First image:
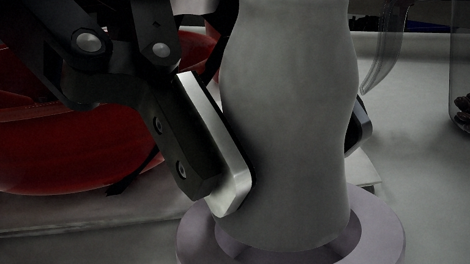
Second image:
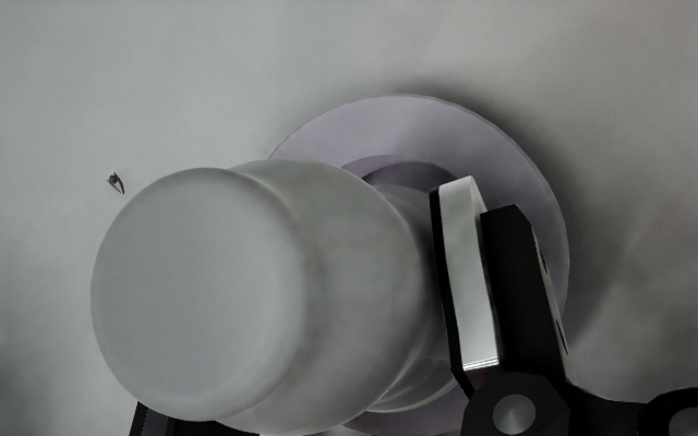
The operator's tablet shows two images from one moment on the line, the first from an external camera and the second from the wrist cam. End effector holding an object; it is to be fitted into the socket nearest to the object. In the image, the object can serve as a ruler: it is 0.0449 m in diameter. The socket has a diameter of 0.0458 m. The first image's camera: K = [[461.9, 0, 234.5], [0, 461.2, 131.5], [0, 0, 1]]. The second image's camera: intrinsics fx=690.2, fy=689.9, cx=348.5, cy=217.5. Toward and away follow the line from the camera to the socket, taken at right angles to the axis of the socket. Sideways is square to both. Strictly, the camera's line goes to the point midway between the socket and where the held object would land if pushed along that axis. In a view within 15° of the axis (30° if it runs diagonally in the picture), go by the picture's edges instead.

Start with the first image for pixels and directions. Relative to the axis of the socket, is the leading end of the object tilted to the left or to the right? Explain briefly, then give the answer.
Leading end at [279, 204]
50 mm back along its center line: [289, 57]
If it were straight, that would be at [272, 52]
The difference has a component of 16.3 px to the right
At about 3.61 px/mm, that's 16.3 / 3.61 = 4.5 mm
Its tail end leans asin(4.5 / 50) = 5° that way, so its leading end points to the left
Final answer: Left

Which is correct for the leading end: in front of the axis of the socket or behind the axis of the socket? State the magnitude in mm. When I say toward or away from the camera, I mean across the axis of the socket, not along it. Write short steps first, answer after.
The first image: leading end at [279, 204], socket at [286, 224]
The second image: leading end at [381, 296], socket at [387, 265]
Let g be the gap along the axis, d the offset away from the first image's camera, and s the offset to the right in the first image
s ≈ -2.2 mm
In the first image it looks 6.4 mm out along the axis: 0.83 g + 0.56 d = 6.4
In the second image it looks 5.6 mm across the axis (down is positive): 0.76 d - 0.65 s = 5.6
Solving: g = 4.0 mm, d = 5.5 mm
Final answer: 5.5 mm behind

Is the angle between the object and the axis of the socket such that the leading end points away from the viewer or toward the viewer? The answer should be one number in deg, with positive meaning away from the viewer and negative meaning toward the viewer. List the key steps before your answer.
If it were straight, the object would be seen about 58° from end-on
It's seen about 53° from end-on
Its tail end leans 58 - 53 = 5° toward the viewer, so its leading end points away from the viewer
Final answer: 5

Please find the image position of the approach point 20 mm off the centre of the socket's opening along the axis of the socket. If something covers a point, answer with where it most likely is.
[284, 168]

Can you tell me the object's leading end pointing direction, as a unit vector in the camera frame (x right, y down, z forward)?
[-0.01, 0.88, 0.47]

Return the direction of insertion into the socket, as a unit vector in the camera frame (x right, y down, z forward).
[0.07, 0.92, 0.38]

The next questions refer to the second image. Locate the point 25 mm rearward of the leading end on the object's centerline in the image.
[335, 295]

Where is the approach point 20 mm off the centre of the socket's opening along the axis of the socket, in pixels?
[358, 274]

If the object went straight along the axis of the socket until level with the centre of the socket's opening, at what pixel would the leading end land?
[386, 294]

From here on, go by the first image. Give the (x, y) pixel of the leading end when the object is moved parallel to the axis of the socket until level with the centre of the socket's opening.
[279, 215]

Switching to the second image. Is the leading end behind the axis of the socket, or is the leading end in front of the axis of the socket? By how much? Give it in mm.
2.3 mm behind

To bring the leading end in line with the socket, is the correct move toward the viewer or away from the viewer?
Toward
